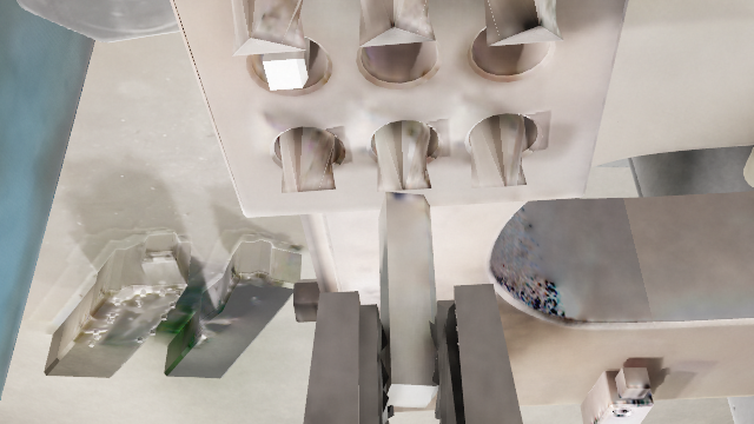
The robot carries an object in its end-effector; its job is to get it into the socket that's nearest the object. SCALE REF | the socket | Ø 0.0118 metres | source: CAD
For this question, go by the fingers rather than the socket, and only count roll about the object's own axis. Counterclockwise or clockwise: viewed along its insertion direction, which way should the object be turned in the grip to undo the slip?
It should be turned counterclockwise in the grip.
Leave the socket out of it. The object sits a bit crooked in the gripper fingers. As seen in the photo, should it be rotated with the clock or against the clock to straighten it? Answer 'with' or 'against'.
against
